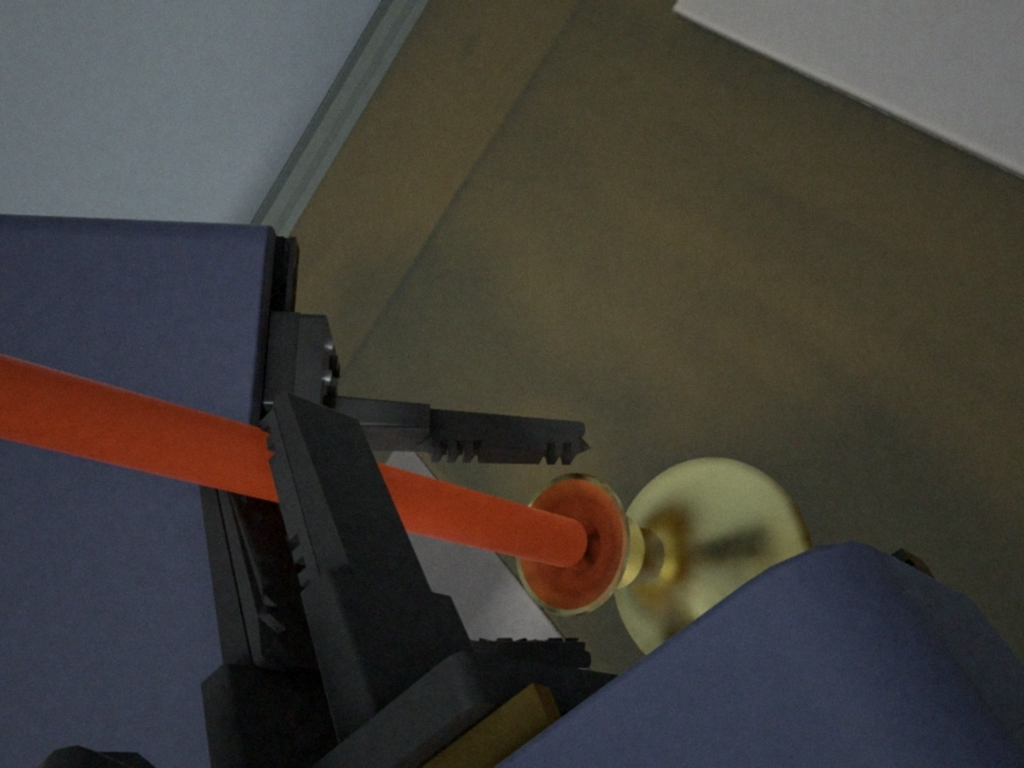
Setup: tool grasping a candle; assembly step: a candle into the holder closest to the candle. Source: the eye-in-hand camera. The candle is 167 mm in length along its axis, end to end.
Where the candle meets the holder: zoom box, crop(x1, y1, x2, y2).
crop(500, 410, 760, 670)
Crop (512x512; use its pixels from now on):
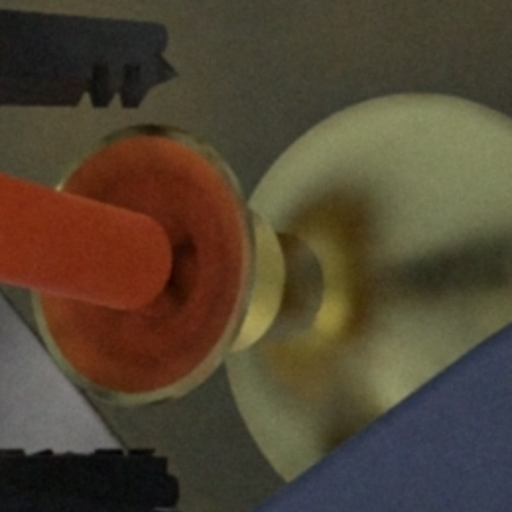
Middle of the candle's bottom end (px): [135, 262]
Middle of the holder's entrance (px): [134, 262]
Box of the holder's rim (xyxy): [40, 141, 237, 388]
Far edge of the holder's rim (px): [42, 246]
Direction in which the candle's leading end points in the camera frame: [0.61, 0.27, 0.74]
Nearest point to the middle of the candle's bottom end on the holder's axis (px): [104, 257]
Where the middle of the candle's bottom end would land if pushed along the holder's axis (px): [165, 267]
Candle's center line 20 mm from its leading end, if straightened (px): [29, 244]
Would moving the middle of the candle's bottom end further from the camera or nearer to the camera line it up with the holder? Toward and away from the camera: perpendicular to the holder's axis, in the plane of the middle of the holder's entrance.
Further
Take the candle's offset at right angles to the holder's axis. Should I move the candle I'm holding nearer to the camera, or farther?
I should move it farther.
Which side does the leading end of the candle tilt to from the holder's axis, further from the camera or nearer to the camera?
Further
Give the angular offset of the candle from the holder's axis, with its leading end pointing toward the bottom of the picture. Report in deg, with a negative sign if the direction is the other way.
3
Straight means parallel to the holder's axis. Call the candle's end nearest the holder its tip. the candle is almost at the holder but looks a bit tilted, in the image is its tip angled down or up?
its tip is angled down.
